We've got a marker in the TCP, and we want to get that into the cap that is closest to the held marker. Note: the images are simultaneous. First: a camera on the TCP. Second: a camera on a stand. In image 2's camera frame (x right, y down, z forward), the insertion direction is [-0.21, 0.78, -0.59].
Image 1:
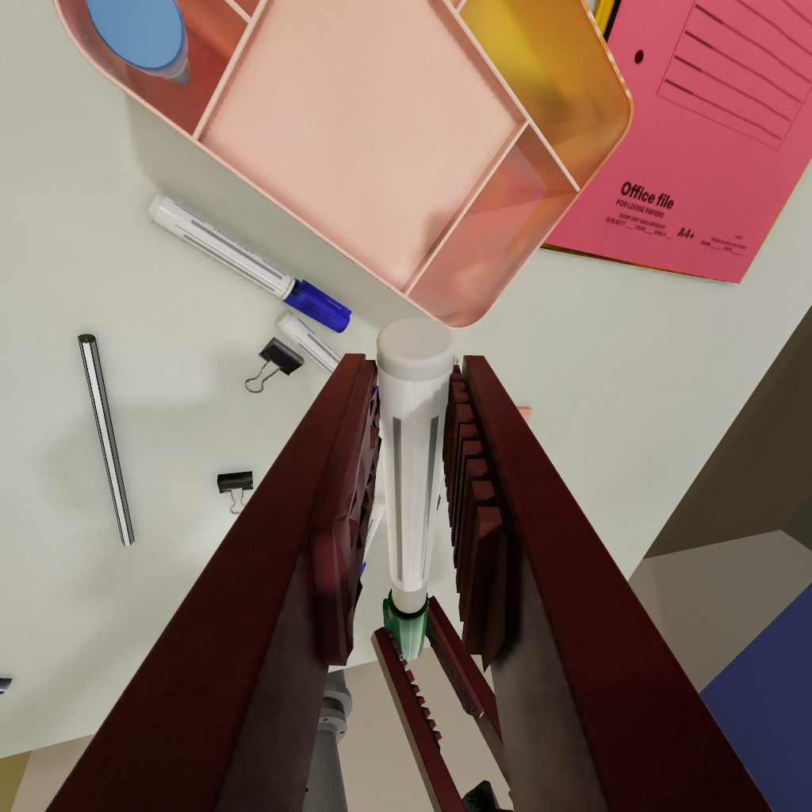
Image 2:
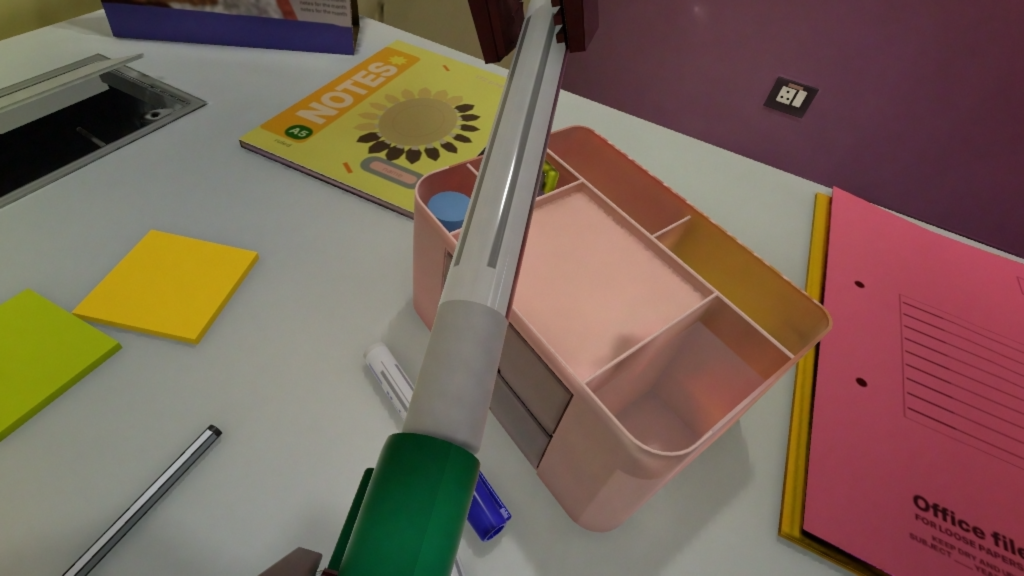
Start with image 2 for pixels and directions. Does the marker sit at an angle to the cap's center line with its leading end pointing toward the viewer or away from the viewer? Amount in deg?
7 degrees away

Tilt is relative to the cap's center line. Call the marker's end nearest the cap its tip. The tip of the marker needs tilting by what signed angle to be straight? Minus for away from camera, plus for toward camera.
+7°

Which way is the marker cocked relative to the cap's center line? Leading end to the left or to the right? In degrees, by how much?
3 degrees right

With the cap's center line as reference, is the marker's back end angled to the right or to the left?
Left

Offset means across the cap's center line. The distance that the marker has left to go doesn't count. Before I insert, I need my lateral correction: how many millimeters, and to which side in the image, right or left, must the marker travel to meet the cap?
1 mm, left

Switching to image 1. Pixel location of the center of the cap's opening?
x=408, y=598

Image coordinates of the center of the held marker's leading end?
x=409, y=595

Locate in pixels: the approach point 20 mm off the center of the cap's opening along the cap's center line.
x=407, y=572

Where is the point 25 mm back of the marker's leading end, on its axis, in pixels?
x=409, y=570

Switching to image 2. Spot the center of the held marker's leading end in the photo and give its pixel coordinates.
x=439, y=446

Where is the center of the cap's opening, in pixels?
x=433, y=453

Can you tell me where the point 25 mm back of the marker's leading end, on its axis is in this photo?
x=474, y=313

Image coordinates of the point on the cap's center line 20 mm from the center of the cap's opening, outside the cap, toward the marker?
x=466, y=349

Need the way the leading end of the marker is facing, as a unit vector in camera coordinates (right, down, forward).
[-0.19, 0.85, -0.48]

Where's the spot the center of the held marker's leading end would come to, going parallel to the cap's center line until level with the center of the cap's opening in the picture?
x=436, y=455

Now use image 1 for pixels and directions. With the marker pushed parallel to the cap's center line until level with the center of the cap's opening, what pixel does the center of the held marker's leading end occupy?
x=409, y=597

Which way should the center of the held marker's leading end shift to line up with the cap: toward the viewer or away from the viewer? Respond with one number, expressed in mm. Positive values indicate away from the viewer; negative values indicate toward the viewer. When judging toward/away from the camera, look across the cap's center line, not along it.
-1

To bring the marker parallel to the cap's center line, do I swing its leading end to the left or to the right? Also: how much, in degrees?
1 degree right
